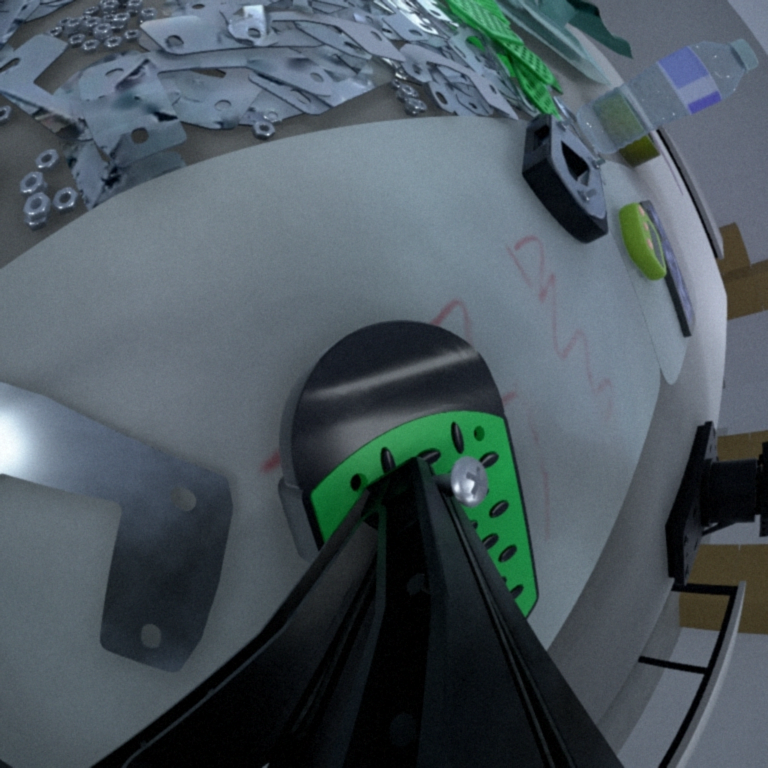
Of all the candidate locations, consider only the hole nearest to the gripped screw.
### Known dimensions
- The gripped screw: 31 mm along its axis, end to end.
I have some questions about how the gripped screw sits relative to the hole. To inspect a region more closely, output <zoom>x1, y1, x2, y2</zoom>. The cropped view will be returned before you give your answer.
<zoom>310, 440, 450, 580</zoom>
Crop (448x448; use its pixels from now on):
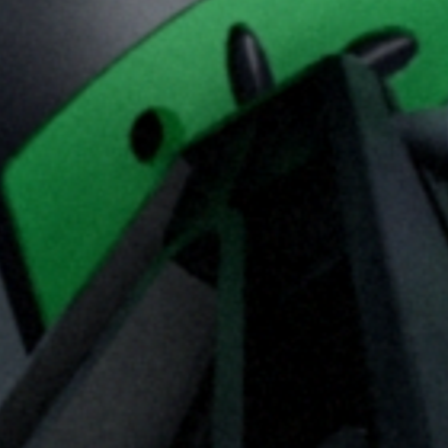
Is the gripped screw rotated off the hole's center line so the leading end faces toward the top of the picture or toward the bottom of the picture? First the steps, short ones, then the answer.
Leading end at (177,177)
20 mm back along its center line: (378,153)
If it were straight, that would be at (360,212)
The difference has a component of 61.5 px toward the top of the picture
At about 18.76 px/mm, that's 61.5 / 18.76 = 3.3 mm
Its back end leans asin(3.3 / 20) = 9° that way, so its leading end points toward the bottom of the picture
Final answer: down
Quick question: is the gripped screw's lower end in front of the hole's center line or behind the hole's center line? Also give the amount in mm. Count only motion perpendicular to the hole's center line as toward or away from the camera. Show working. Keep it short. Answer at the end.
Leading end at (177,177), hole at (157,137)
Gap along the axis ≈ 2.1 mm
Pushed straight in, it lands at (162,174)
Its miss has a component of 11.3 px away from the viewer
Scale that way ≈ 13.04 px/mm
Offset = 11.3 / 13.04 = 0.9 mm
Final answer: behind, 0.9 mm
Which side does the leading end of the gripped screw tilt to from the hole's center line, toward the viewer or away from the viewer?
toward
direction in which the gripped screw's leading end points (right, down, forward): [-0.57, 0.30, 0.76]
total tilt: 10°
